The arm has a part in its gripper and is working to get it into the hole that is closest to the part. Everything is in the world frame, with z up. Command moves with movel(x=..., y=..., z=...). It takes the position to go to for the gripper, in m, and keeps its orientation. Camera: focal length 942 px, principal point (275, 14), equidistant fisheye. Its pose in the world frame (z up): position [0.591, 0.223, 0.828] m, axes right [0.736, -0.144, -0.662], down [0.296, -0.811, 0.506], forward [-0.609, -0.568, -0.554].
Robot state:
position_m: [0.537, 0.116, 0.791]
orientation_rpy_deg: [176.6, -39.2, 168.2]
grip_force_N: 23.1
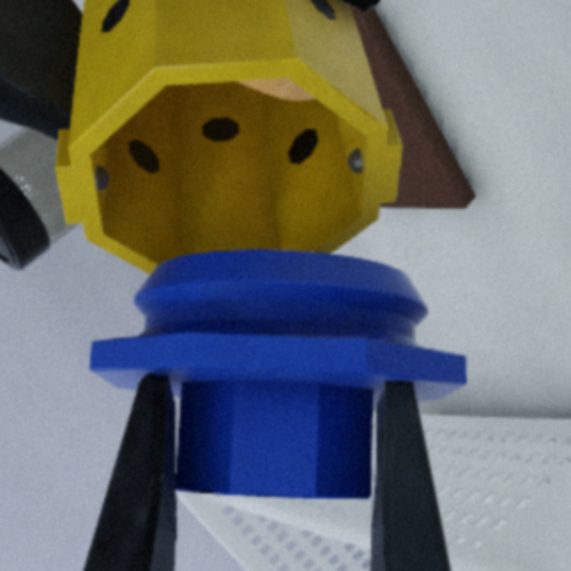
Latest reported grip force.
23.1 N
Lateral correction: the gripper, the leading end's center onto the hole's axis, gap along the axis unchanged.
movel(x=0.533, y=0.117, z=0.795)
